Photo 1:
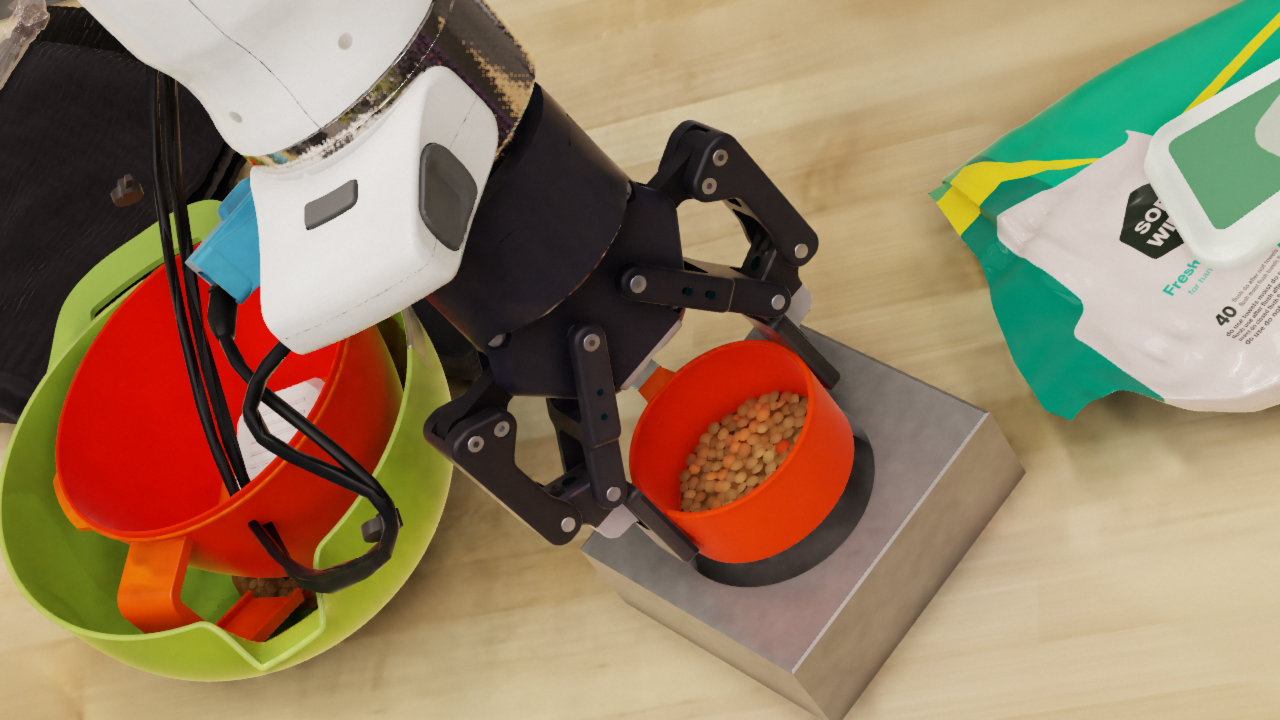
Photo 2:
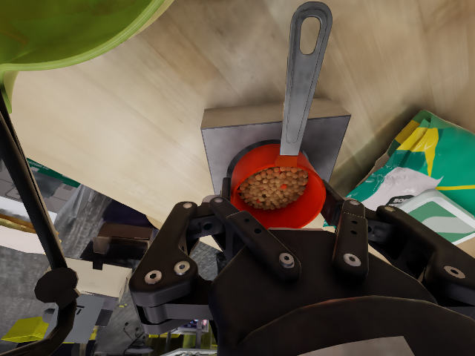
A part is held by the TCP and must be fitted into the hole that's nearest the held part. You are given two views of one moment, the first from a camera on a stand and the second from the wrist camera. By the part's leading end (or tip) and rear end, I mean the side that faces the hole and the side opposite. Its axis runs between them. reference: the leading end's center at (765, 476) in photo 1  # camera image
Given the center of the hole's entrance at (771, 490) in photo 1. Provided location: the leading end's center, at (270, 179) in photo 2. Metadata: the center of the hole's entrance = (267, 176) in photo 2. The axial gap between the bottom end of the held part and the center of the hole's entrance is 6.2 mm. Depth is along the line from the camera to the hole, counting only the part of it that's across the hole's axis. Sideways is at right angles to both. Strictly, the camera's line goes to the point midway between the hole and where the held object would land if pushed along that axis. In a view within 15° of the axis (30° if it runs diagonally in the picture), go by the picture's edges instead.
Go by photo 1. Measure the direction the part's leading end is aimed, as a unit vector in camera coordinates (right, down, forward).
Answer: [0.51, 0.56, 0.66]

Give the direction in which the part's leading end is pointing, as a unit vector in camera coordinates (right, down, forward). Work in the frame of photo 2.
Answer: [-0.01, -0.57, 0.82]

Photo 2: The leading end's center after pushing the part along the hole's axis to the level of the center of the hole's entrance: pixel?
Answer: (269, 175)

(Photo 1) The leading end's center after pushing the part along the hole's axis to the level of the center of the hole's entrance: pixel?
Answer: (771, 485)

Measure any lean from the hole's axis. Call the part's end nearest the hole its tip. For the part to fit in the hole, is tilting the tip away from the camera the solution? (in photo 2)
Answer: No

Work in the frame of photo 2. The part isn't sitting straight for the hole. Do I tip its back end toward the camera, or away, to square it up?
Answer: Away

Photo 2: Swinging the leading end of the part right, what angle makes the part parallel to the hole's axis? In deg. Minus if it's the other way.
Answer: -0.3

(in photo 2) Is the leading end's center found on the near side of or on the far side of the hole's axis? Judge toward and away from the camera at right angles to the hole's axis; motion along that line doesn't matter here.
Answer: near side
